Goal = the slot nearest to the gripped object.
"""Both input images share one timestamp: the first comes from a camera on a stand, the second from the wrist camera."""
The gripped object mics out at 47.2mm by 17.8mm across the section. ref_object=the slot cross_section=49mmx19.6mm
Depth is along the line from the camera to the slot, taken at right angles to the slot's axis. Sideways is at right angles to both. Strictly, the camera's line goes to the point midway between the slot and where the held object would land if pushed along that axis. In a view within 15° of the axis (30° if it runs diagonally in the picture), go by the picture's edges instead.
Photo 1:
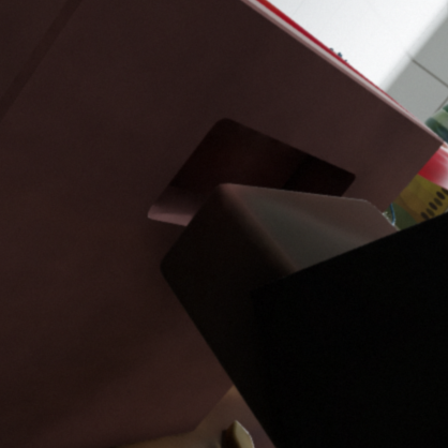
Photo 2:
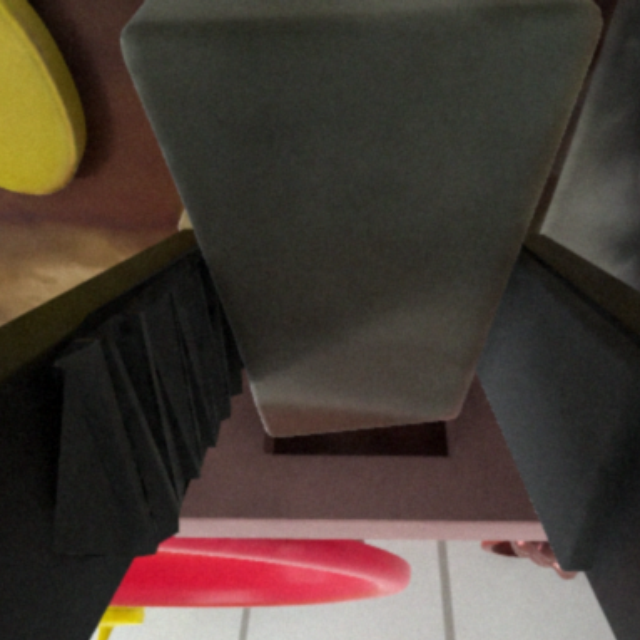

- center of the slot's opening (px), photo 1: (266, 193)
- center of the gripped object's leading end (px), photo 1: (272, 225)
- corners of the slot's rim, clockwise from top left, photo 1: (221, 115), (359, 176), (297, 248), (143, 217)
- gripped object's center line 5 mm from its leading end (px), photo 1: (290, 246)
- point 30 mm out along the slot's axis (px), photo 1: (388, 321)
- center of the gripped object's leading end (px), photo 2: (360, 399)
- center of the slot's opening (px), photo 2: (360, 418)
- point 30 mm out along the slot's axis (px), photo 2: (358, 356)
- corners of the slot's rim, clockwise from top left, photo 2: (272, 384), (450, 386), (458, 456), (260, 454)
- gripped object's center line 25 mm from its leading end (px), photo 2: (360, 338)
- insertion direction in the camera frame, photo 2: [-0.01, 0.59, 0.81]
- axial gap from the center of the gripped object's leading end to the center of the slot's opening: 0.5 cm
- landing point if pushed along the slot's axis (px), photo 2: (360, 408)
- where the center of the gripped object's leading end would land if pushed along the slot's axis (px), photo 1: (255, 207)
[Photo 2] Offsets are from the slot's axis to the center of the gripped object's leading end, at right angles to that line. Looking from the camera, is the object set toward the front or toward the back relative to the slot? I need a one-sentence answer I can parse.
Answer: It is set toward the back.
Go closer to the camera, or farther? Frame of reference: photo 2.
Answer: Closer.
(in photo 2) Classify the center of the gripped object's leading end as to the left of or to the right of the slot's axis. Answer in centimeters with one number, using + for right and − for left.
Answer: 0.0
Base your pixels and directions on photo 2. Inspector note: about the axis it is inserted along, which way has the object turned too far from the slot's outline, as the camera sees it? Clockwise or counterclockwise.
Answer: counterclockwise
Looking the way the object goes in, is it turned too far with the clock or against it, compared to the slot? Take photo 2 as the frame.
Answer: Against it
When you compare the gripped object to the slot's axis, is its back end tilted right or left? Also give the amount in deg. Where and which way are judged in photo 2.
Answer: 0°
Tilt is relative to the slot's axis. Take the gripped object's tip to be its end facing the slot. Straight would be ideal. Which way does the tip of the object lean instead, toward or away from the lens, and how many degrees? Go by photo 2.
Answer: Toward the lens, 3°
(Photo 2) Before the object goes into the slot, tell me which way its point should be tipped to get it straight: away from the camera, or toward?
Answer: Away
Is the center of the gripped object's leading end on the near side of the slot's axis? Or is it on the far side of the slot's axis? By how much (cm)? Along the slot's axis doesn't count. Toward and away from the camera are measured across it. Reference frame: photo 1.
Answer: far side, 0.1 cm
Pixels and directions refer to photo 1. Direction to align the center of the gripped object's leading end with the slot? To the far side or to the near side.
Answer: near side
